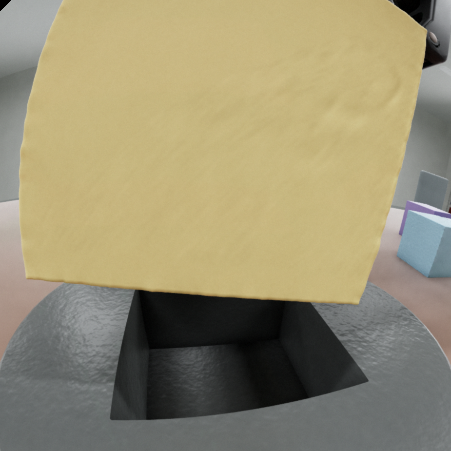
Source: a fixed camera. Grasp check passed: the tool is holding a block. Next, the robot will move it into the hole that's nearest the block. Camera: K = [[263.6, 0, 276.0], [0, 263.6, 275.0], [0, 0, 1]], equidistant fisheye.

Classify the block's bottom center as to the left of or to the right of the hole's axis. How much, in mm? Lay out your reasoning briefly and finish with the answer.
Bottom at (195, 241), hole at (228, 325)
Gap along the axis ≈ 26.6 mm
Pushed straight in, it lands at (197, 323)
Its miss has a component of 30.7 px left
Scale that way ≈ 3.23 px/mm
Offset = 30.7 / 3.23 = 9.5 mm
=> left, 9.5 mm
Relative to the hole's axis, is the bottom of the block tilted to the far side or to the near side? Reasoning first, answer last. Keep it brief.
If it were straight, the block would be seen about 70° from end-on
It's seen about 73° from end-on
Its top leans 73 - 70 = 3° to the far side, so its bottom points to the near side
=> near side
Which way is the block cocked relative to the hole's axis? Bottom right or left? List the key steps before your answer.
Bottom at (195, 241)
50 mm back along its center line: (237, 53)
If it were straight, that would be at (213, 46)
The difference has a component of 24.4 px right
At about 4.13 px/mm, that's 24.4 / 4.13 = 5.9 mm
Its top leans asin(5.9 / 50) = 7° that way, so its bottom points left
=> left
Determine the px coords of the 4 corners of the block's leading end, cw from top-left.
(24, 280), (113, 208), (273, 228), (360, 305)
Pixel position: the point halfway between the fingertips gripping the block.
(212, 138)
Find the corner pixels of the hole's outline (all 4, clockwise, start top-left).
(137, 281), (289, 275), (371, 381), (109, 420)
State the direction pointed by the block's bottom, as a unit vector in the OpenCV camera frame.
[-0.22, 0.91, 0.36]
